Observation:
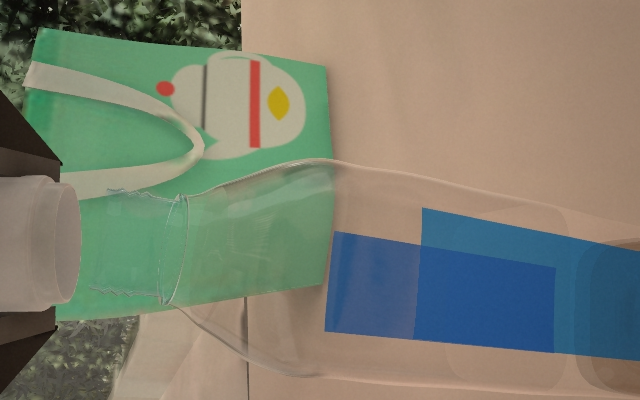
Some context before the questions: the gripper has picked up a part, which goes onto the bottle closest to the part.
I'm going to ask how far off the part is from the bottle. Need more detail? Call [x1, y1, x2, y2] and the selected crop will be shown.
[0, 160, 240, 400]
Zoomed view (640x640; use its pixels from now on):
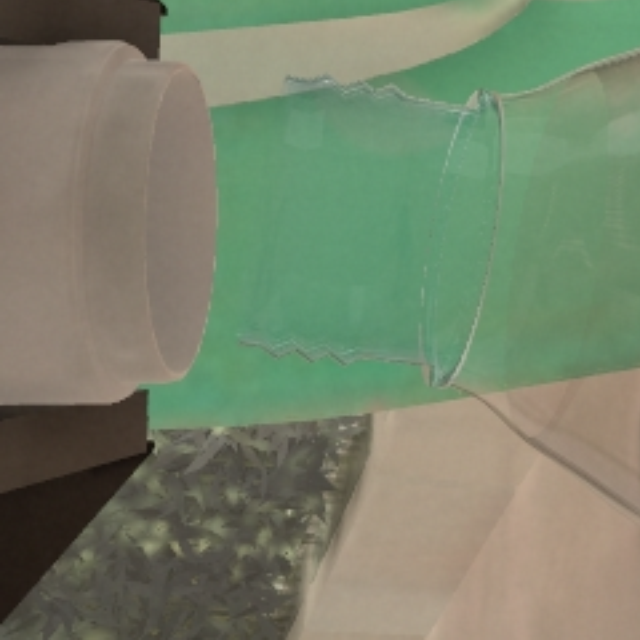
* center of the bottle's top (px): [286, 212]
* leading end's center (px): [184, 220]
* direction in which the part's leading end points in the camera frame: [0.98, 0.00, 0.18]
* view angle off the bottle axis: 86.1°
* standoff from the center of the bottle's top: 8.6 mm
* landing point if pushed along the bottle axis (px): [282, 233]

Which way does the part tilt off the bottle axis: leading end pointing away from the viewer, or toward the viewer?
toward

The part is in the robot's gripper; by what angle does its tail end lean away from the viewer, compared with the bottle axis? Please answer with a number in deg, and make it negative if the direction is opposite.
+13.3

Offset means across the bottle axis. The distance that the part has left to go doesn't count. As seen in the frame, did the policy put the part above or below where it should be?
Below

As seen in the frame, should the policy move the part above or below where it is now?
Above

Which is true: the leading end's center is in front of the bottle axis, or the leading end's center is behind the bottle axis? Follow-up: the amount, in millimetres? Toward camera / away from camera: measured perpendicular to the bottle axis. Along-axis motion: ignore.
Unclear from this view: probably between 5.0 mm in front and 10.0 mm behind. I'd look again from closer, or from another side.
